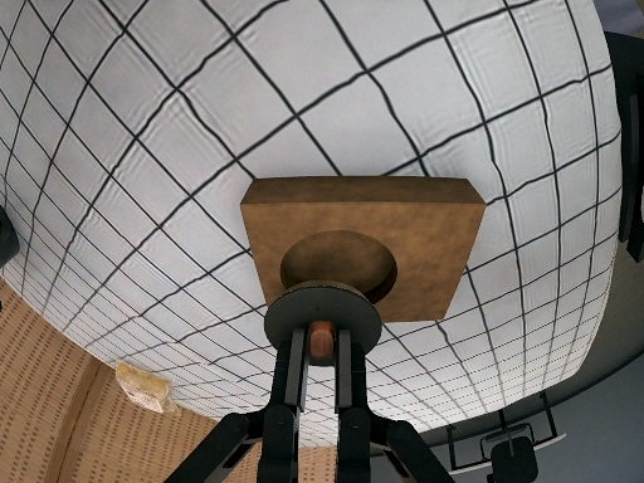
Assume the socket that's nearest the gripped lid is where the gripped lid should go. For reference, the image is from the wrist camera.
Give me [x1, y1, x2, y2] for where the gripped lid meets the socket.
[220, 170, 490, 440]
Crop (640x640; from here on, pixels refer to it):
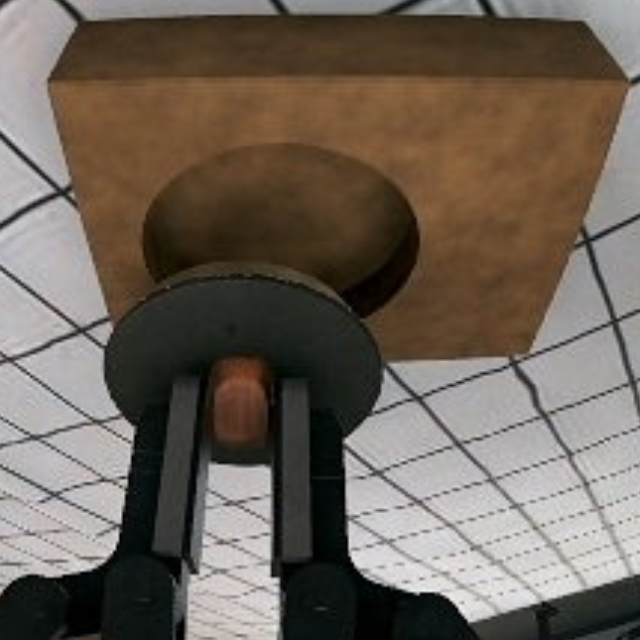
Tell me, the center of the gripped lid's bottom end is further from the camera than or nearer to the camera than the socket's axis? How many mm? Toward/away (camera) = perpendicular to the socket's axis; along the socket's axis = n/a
further, 17.2 mm
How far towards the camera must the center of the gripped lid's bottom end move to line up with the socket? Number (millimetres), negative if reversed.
+17.2
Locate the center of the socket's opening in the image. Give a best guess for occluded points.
(280, 255)
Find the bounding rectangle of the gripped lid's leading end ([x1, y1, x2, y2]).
[127, 257, 361, 423]
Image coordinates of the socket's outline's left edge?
(141, 250)
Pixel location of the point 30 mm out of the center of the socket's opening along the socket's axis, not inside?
(279, 368)
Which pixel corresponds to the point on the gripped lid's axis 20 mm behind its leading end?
(240, 419)
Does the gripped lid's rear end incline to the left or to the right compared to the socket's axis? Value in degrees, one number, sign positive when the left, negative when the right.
0
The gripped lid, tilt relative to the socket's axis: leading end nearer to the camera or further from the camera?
further
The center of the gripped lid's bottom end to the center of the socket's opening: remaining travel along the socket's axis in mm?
13.8 mm
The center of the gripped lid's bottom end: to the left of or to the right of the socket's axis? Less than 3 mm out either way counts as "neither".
left
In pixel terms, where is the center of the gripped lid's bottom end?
(244, 350)
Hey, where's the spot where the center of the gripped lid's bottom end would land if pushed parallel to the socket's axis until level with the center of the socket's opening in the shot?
(246, 303)
